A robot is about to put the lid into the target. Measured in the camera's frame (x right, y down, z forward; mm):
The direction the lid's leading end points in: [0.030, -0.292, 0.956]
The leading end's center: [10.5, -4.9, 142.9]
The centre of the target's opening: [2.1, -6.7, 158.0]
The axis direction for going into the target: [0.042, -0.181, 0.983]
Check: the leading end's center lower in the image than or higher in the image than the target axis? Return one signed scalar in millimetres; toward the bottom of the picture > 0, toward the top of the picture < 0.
-1

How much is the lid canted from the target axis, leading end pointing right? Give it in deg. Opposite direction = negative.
-1

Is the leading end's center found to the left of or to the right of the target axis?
Right

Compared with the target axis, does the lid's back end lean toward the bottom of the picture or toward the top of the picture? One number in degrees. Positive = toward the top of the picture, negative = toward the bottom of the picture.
-7
